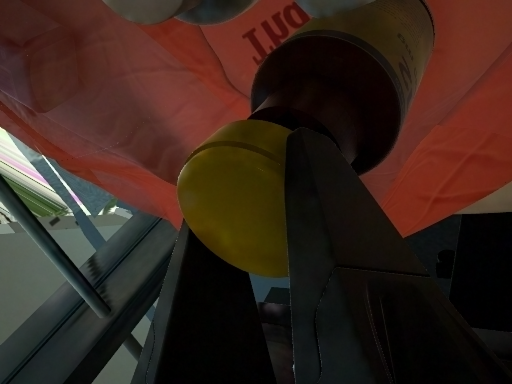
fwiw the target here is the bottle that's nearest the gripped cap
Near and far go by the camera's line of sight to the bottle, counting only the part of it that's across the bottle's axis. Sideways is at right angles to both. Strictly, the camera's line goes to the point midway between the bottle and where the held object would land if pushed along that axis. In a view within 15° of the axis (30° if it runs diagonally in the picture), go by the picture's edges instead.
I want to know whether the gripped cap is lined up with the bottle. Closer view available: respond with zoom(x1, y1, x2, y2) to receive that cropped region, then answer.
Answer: zoom(150, 80, 370, 300)
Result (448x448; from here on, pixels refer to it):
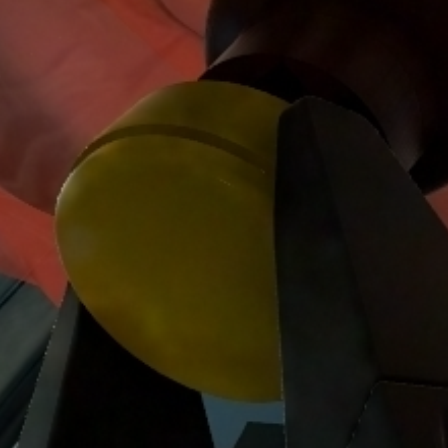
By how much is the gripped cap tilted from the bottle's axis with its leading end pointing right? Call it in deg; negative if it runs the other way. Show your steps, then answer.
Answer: Leading end at (240,217)
10 mm back along its center line: (206,265)
If it were straight, that would be at (205,265)
The difference has a component of 0.7 px right
At about 8.25 px/mm, that's 0.7 / 8.25 = 0.1 mm
Its back end leans asin(0.1 / 10) = 1° that way, so its leading end points left
Final answer: -1
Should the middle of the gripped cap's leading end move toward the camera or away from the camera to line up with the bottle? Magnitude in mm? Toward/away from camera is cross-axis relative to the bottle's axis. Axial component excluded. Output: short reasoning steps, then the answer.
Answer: Leading end at (240,217), bottle at (281,160)
Gap along the axis ≈ 9.7 mm
Pushed straight on, it lands at (270,176)
Its miss has a component of 19.0 px away from the camera
Scale that way ≈ 5.53 px/mm
Offset = 19.0 / 5.53 = 3.4 mm
Final answer: Toward, 3.4 mm
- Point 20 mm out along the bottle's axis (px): (214,250)
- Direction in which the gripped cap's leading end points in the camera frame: [0.44, -0.60, 0.67]
